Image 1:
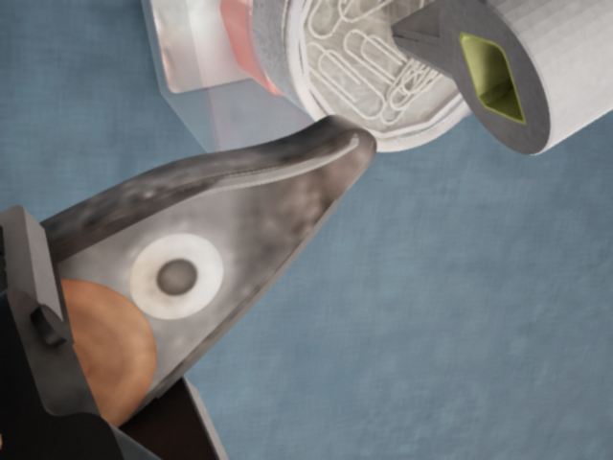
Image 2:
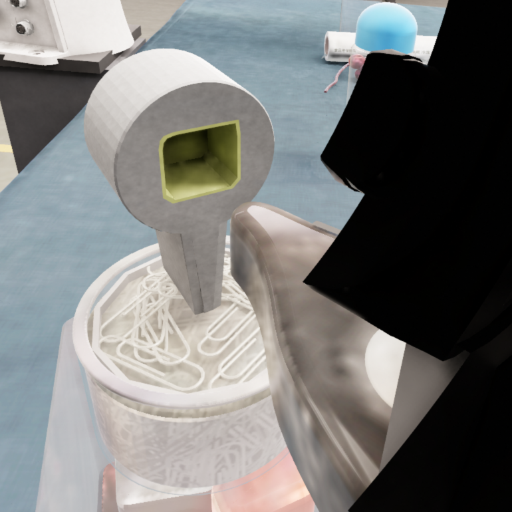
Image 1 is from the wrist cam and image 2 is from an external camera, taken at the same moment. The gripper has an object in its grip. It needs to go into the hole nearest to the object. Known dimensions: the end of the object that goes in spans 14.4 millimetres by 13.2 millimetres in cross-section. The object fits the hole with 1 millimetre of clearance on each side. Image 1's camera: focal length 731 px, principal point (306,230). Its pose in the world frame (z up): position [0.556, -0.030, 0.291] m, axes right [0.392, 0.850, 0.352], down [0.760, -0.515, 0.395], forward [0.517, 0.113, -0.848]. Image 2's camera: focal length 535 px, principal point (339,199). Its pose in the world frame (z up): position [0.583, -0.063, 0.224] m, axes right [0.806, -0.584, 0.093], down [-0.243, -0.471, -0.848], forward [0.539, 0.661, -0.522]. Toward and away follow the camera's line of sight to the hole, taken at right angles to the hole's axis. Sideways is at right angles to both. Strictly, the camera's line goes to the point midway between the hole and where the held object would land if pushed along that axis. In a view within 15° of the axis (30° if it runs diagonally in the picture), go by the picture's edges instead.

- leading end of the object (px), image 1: (362,129)
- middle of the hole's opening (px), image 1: (491,77)
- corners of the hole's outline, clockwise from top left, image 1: (459,34), (502,48), (524,122), (480,103)
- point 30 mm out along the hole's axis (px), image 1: (363,154)
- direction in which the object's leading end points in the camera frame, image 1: [0.80, -0.59, 0.10]
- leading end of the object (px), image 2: (241,232)
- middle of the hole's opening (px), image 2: (202,162)
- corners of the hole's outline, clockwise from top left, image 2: (161,136), (237,122), (237,184), (167,202)
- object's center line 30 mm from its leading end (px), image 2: (361,335)
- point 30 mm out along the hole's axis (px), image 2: (273,235)
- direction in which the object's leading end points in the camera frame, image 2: [-0.65, -0.42, 0.63]
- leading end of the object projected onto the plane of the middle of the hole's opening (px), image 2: (176,160)
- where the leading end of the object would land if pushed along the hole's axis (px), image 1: (488,54)
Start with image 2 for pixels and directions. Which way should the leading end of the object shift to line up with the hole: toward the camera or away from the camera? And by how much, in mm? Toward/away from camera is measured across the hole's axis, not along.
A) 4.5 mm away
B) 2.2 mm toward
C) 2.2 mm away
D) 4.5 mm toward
A
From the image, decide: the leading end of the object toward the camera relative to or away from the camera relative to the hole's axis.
toward
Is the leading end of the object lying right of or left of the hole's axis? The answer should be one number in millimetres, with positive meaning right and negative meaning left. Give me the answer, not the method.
-3.6
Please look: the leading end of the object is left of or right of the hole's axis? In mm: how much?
left, 3.6 mm
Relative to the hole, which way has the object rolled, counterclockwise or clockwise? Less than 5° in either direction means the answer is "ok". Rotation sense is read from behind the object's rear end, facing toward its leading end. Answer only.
ok
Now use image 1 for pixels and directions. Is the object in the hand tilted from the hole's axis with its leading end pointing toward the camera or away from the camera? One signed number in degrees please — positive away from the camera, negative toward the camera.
0
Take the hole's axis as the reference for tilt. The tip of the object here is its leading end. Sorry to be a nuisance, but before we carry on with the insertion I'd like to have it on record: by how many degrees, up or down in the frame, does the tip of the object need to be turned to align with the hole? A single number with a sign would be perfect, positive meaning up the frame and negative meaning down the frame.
-5°
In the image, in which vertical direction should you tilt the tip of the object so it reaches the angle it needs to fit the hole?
Down
